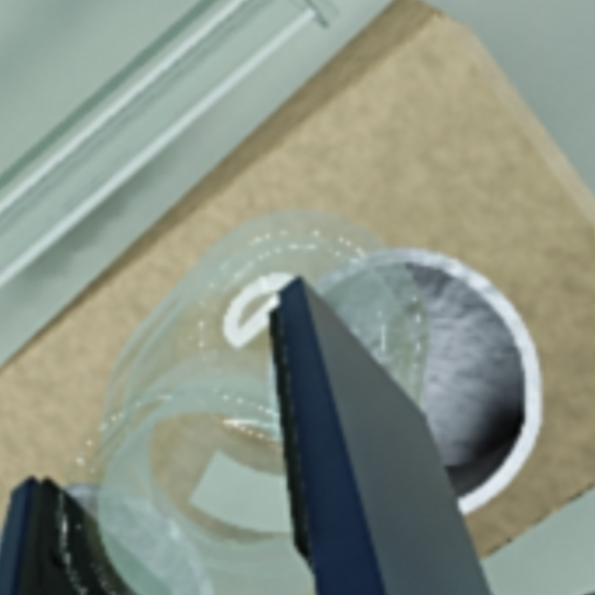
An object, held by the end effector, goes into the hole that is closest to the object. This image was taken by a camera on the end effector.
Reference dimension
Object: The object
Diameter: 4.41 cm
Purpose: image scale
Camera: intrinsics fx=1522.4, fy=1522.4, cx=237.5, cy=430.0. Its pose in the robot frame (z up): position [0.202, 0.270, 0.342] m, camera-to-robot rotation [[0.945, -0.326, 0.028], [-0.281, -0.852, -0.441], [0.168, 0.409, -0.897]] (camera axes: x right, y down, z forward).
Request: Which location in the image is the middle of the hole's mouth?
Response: (401, 388)
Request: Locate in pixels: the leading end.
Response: (302, 334)
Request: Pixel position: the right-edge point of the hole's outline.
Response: (529, 395)
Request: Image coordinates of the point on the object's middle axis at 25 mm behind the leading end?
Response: (281, 375)
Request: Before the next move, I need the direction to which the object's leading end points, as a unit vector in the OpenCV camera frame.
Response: [0.17, -0.32, 0.93]
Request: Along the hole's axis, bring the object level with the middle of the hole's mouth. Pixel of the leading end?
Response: (323, 322)
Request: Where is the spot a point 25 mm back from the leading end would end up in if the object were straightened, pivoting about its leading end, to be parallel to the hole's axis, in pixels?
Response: (264, 356)
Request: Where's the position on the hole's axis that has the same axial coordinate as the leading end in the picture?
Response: (385, 404)
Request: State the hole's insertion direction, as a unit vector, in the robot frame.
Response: [0.35, -0.33, -0.88]
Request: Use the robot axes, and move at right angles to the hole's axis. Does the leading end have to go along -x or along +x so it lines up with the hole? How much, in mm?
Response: 9.2 mm +x
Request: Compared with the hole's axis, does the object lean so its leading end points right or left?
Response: Left
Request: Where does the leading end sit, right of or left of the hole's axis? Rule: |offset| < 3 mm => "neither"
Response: Left
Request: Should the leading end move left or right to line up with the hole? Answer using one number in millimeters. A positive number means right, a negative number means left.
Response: +14.6
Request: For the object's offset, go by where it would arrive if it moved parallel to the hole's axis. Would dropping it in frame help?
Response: Yes
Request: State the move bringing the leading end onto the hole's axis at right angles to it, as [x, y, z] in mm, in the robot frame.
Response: [9.2, -13.5, 8.8]
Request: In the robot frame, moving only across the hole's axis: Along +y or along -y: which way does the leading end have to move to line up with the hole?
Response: -y
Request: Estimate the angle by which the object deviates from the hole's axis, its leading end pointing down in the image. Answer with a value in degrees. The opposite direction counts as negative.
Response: -7
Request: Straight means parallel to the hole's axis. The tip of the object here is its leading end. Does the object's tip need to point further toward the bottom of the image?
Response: Yes
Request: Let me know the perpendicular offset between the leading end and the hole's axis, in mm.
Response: 18.5
